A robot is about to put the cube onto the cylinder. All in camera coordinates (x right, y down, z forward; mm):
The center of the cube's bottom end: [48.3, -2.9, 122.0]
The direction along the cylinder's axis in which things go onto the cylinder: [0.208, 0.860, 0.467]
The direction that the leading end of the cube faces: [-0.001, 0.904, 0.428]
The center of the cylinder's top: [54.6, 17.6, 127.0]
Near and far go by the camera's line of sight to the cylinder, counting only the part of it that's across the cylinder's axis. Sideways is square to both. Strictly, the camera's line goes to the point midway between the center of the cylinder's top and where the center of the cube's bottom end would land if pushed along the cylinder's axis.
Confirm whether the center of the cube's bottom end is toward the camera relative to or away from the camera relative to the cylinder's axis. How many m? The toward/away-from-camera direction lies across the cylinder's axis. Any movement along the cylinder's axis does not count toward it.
0.0045 m away

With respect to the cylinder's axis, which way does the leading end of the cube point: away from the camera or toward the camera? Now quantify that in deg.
7.0° toward

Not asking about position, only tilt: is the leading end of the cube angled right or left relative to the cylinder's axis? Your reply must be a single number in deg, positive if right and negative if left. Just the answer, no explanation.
-10.3

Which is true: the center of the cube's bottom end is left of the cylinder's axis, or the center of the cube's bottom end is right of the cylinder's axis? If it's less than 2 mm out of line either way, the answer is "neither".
Left
